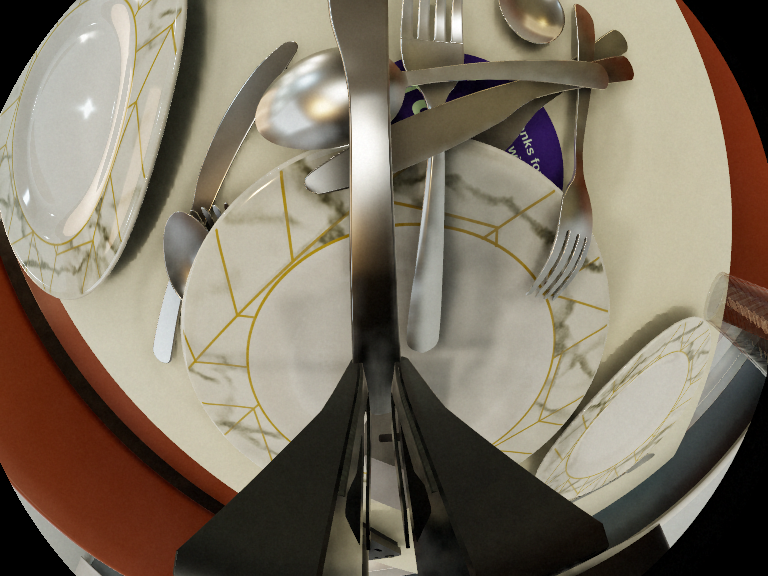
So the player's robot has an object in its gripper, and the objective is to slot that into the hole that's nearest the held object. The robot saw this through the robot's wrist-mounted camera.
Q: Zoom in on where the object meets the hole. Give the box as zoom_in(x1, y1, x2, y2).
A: zoom_in(250, 290, 470, 510)
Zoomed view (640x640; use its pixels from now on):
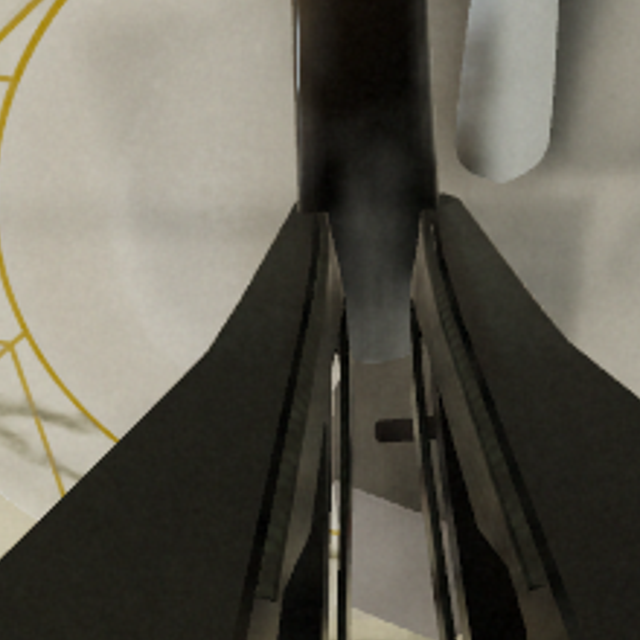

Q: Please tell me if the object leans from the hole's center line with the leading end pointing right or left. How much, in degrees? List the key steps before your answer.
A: Leading end at (376,354)
30 mm back along its center line: (366,173)
If it were straight, that would be at (364,166)
The difference has a component of 1.7 px right
At about 9.1 px/mm, that's 1.7 / 9.1 = 0.2 mm
Its rear end leans asin(0.2 / 30) = 0° that way
Answer: 0 degrees

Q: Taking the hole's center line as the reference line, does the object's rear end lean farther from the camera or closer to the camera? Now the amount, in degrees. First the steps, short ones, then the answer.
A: Leading end at (376,354)
30 mm back along its center line: (366,173)
If it were straight, that would be at (364,166)
The difference has a component of 6.9 px closer to the camera
At about 5.04 px/mm, that's 6.9 / 5.04 = 1.4 mm
Its rear end leans asin(1.4 / 30) = 3° that way, so its leading end points farther from the camera
Answer: 3 degrees closer

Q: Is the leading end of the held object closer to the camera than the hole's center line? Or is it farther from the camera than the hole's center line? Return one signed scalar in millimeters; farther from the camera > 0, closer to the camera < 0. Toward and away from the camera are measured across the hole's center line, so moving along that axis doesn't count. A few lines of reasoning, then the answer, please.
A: Leading end at (376,354), hole at (436,427)
Gap along the axis ≈ 20.5 mm
Pushed straight in, it lands at (382,447)
Its miss has a component of 18.1 px closer to the camera
Scale that way ≈ 5.12 px/mm
Offset = 18.1 / 5.12 = 3.5 mm
Answer: -3.5
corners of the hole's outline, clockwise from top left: (373,419), (495,410), (499,434), (375,443)
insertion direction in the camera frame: [0.03, 0.93, 0.37]
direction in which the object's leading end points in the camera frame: [0.03, 0.91, 0.42]
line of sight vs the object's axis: 41 degrees
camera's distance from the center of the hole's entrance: 13.1 cm
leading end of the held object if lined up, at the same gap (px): (436,333)
